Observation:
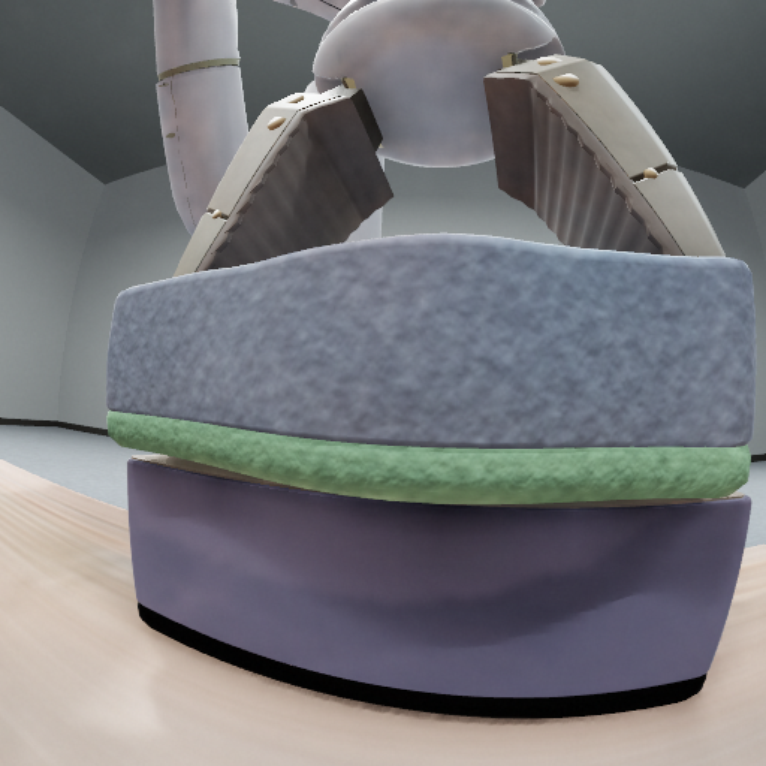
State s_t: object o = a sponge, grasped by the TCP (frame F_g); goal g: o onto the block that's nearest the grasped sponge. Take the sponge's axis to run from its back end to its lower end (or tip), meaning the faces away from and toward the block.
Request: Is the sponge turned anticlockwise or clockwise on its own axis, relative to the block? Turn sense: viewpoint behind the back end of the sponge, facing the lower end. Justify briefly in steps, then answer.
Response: Across its lower end, its midline runs from (218, 427) to (683, 459)
Matched to the block, that would run from (205, 429) to (672, 454)
So it's rolled about 6° clockwise
Final answer: Clockwise

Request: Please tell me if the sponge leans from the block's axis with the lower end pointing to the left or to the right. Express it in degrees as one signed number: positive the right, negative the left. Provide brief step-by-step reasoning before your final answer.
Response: Lower end at (419, 448)
30 mm back along its center line: (423, 308)
If it were straight, that would be at (424, 312)
The difference has a component of 1.2 px to the left
At about 4.58 px/mm, that's 1.2 / 4.58 = 0.3 mm
Its back end leans asin(0.3 / 30) = 1° that way, so its lower end points to the right
Final answer: 1

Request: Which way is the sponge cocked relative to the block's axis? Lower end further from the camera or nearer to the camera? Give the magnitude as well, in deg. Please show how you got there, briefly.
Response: Lower end at (419, 448)
30 mm back along its center line: (423, 308)
If it were straight, that would be at (424, 312)
The difference has a component of 4.5 px nearer to the camera
At about 1.32 px/mm, that's 4.5 / 1.32 = 3.4 mm
Its back end leans asin(3.4 / 30) = 7° that way, so its lower end points further from the camera
Final answer: 7° further

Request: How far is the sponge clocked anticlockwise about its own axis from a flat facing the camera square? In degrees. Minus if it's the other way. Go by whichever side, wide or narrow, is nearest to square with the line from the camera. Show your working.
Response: Across its lower end, its midline runs from (218, 427) to (683, 459)
Square to the camera, that would run from (185, 433) to (654, 448)
So it's rolled about 14° clockwise
Final answer: -14
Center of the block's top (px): (425, 476)
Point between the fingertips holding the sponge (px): (405, 401)
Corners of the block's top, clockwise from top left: (118, 455), (251, 447), (644, 466), (765, 495)
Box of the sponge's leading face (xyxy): [121, 418, 739, 509]
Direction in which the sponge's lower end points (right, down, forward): [-0.03, 1.00, 0.01]
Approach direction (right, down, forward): [-0.05, 0.99, -0.10]
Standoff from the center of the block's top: 6.2 mm
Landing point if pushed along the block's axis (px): (418, 477)
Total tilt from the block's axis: 6°
